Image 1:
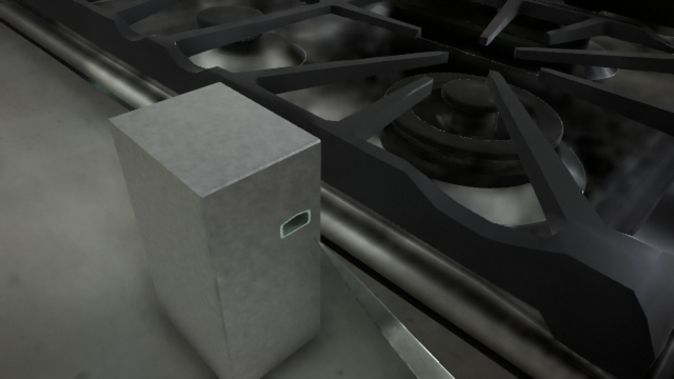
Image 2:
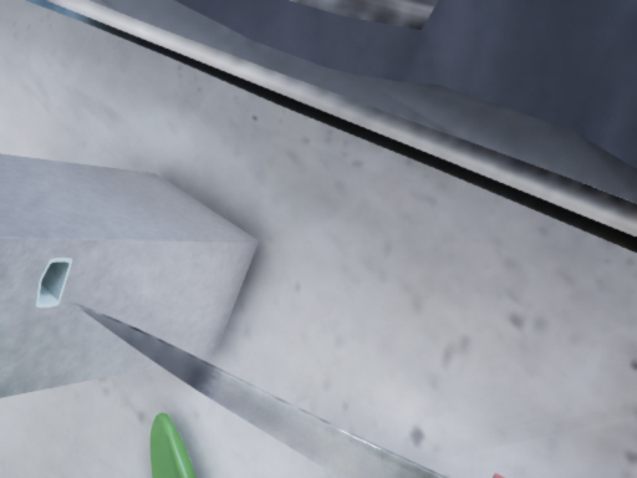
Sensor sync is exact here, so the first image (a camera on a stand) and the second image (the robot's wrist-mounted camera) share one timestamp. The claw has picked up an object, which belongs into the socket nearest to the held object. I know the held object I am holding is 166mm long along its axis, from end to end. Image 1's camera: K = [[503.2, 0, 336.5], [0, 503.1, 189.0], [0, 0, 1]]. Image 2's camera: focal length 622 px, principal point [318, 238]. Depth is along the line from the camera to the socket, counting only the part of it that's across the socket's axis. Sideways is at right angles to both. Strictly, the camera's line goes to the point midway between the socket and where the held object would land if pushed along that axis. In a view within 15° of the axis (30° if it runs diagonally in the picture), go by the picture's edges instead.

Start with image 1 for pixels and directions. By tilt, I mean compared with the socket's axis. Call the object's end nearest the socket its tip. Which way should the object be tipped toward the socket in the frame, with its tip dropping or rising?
dropping

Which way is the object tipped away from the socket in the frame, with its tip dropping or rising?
rising

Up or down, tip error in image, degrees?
Up 11°

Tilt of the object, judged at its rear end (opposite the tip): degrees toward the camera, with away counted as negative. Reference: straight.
-16°

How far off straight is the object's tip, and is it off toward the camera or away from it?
16°, toward the camera

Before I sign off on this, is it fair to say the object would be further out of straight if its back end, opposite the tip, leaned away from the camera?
Yes
